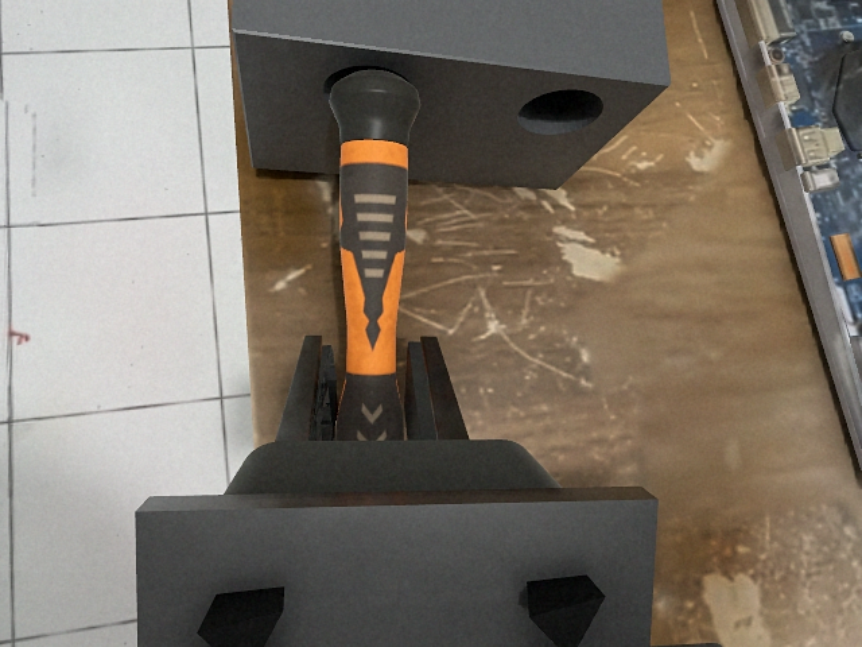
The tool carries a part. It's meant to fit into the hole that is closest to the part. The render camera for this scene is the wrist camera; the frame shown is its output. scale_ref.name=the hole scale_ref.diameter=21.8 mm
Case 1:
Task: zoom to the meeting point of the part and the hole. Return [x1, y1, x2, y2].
[160, 0, 620, 460]
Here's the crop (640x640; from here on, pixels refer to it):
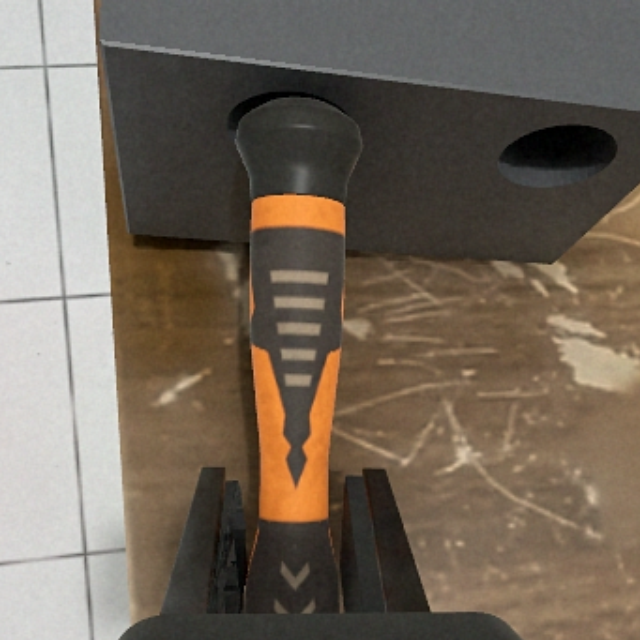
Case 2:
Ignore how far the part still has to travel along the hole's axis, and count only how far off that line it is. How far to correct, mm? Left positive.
1.7 mm
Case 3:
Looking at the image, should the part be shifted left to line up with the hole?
Yes
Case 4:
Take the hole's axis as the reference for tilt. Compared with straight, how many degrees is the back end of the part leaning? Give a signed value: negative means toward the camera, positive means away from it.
+14.9°
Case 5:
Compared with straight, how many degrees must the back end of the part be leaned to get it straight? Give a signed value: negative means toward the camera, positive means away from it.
-14.9°
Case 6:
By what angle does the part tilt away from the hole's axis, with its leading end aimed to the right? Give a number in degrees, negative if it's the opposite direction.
+1.5
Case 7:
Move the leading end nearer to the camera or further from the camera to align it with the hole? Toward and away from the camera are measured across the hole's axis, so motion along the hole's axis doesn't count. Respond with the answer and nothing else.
further
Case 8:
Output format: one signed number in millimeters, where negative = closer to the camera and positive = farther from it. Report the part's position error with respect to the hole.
-9.1
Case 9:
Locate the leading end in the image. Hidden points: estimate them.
[300, 103]
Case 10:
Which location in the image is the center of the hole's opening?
[289, 130]
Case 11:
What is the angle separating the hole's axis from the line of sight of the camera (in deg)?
58.1
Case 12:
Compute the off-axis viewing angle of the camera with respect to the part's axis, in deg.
71.3
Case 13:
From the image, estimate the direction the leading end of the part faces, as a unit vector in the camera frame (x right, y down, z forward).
[0.02, -1.00, -0.07]
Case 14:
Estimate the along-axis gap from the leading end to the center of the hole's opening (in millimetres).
0.8
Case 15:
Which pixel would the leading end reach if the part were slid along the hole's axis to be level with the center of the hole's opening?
[299, 98]
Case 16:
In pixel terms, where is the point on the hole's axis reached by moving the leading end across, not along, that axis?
[290, 134]
